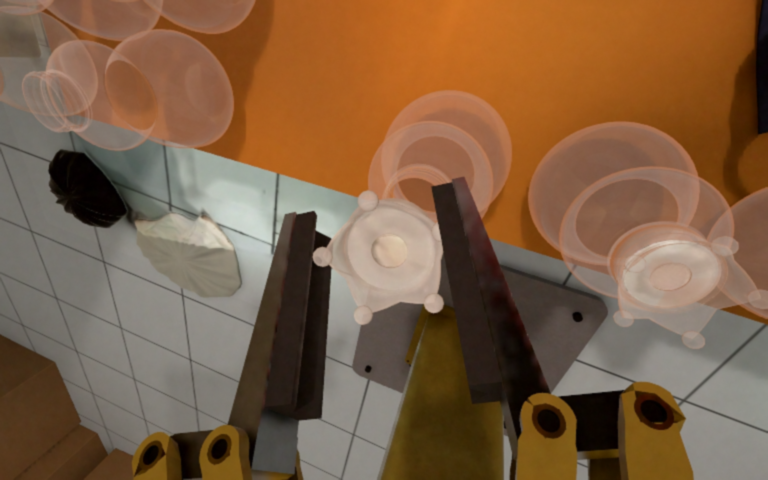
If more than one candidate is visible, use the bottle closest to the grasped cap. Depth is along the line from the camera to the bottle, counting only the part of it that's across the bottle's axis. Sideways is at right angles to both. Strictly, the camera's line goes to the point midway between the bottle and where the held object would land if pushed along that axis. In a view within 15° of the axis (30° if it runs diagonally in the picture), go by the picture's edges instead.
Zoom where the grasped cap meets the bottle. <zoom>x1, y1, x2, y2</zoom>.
<zoom>280, 110, 500, 330</zoom>
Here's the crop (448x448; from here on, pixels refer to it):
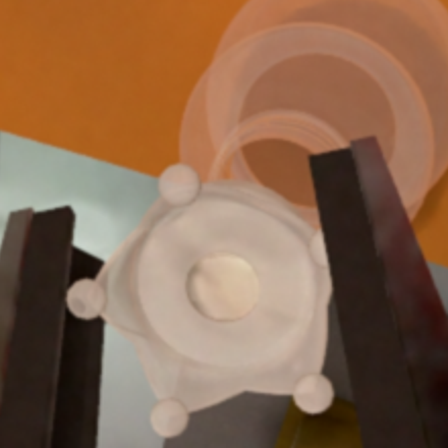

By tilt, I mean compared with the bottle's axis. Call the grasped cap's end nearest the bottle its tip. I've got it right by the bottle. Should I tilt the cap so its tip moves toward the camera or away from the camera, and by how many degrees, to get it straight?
Tip toward the camera, 14°

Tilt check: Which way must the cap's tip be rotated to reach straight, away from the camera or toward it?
The tip must be rotated 14° toward the camera.

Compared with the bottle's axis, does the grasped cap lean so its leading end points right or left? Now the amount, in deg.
4 degrees left

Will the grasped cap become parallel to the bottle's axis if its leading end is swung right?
yes

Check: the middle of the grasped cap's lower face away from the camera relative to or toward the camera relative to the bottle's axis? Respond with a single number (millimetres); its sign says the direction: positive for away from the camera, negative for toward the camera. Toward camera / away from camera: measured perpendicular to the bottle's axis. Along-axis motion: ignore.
4.6

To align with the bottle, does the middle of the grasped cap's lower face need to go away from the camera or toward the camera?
toward
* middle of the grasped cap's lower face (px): (230, 265)
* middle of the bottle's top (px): (273, 201)
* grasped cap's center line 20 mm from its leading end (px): (219, 296)
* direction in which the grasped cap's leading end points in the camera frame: [0.13, -0.29, 0.95]
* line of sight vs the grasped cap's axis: 18 degrees
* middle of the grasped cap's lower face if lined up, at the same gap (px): (242, 252)
